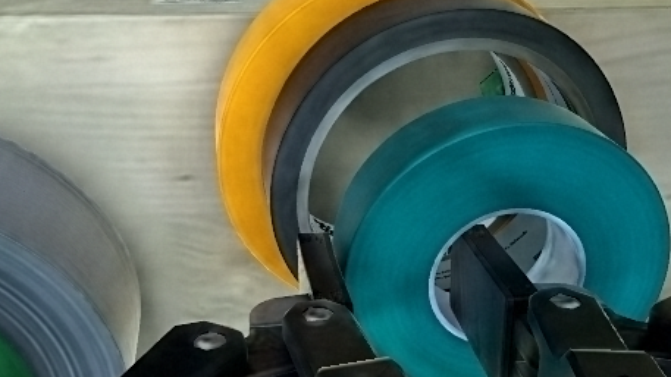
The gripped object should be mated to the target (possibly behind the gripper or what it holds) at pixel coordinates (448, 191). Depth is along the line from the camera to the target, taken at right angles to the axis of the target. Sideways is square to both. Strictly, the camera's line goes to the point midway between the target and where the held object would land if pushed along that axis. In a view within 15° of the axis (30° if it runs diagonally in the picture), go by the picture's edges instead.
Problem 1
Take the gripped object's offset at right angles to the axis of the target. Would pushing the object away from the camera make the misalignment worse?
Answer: Yes

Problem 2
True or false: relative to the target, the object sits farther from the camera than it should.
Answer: True

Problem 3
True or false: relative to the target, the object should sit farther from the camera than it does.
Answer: False

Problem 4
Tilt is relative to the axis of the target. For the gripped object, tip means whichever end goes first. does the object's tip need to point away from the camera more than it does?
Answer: no

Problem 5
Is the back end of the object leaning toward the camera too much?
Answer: Yes
